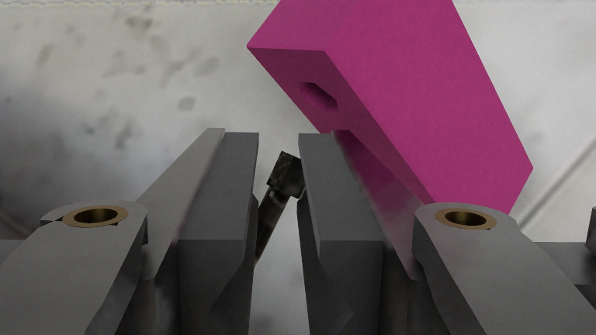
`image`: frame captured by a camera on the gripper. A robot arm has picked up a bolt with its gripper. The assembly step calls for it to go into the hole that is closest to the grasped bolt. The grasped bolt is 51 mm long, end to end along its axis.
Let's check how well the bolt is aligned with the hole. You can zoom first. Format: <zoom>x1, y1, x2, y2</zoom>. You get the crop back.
<zoom>200, 40, 440, 280</zoom>
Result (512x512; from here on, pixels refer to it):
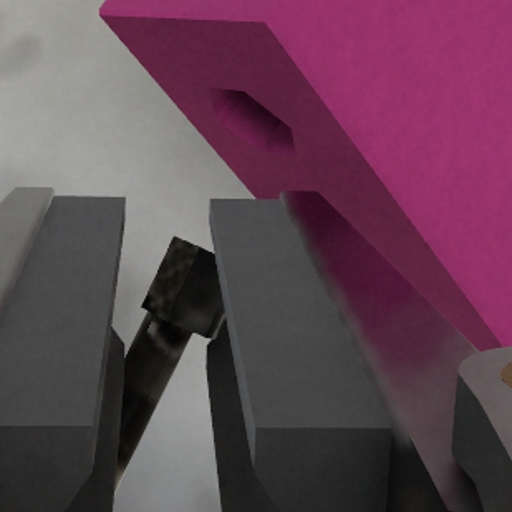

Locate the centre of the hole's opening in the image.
(252, 122)

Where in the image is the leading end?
(211, 252)

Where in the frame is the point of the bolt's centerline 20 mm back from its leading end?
(131, 420)

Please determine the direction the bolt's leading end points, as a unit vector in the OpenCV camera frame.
[0.43, -0.90, 0.01]

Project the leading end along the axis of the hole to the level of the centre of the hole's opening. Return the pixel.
(290, 136)

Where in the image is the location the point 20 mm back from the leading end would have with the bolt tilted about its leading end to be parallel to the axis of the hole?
(106, 406)

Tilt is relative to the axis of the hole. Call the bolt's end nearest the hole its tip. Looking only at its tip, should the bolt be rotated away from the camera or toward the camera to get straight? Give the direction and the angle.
Away from the camera, 14°

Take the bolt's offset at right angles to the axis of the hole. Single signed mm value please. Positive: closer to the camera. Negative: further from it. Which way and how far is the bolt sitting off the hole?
3.1

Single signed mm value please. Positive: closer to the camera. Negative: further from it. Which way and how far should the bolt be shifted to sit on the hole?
-3.1

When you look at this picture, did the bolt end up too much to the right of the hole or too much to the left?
right

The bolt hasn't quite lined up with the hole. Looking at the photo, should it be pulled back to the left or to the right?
It should be pulled back to the left.

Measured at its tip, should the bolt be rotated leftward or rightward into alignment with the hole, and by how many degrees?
Rightward, 9°

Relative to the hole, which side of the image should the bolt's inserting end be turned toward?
Right
